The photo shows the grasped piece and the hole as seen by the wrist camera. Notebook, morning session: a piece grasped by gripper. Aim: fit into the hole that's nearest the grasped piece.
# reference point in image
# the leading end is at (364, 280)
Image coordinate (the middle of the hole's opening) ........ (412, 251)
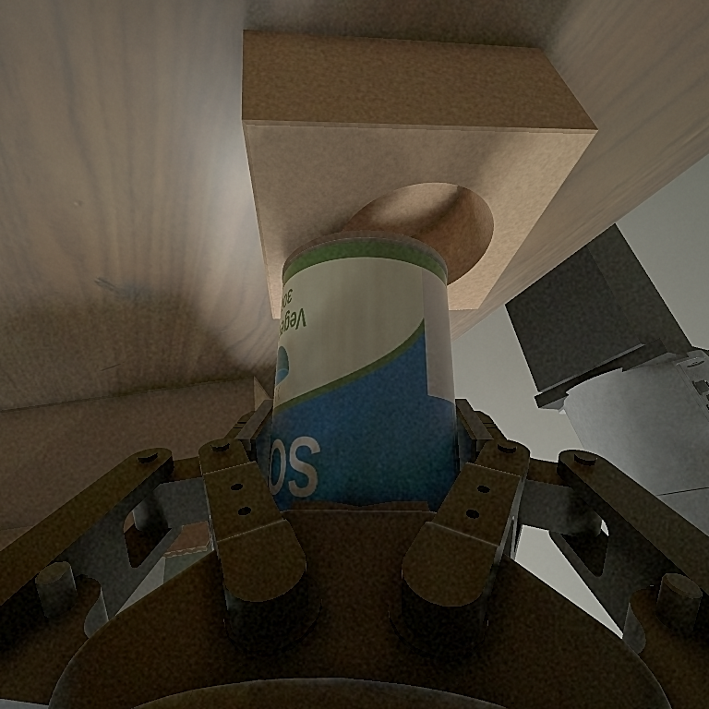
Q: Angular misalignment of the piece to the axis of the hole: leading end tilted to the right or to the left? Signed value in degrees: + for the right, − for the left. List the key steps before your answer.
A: Leading end at (364, 280)
50 mm back along its center line: (363, 401)
If it were straight, that would be at (384, 393)
The difference has a component of 23.8 px to the left
At about 2.78 px/mm, that's 23.8 / 2.78 = 8.6 mm
Its tail end leans asin(8.6 / 50) = 10° that way, so its leading end points to the right
Answer: +10

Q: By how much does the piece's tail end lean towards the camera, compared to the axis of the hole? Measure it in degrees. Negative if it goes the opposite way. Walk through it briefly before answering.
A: If it were straight, the piece would be seen about 52° from end-on
It's seen about 61° from end-on
Its tail end leans 61 - 52 = 9° further from the camera, so its leading end points nearer to the camera
Answer: -9

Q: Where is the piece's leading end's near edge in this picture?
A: (344, 231)

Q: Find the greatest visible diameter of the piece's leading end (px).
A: 164 px

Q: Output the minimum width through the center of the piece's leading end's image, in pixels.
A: 83 px

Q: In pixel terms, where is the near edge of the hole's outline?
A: (404, 186)

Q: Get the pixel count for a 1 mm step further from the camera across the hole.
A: 1.6

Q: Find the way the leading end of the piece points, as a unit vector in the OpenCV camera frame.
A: [0.01, -0.95, 0.31]

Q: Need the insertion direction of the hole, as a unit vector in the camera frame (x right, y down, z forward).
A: [-0.13, -0.88, 0.46]

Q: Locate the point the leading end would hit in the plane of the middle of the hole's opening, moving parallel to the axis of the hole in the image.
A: (360, 258)
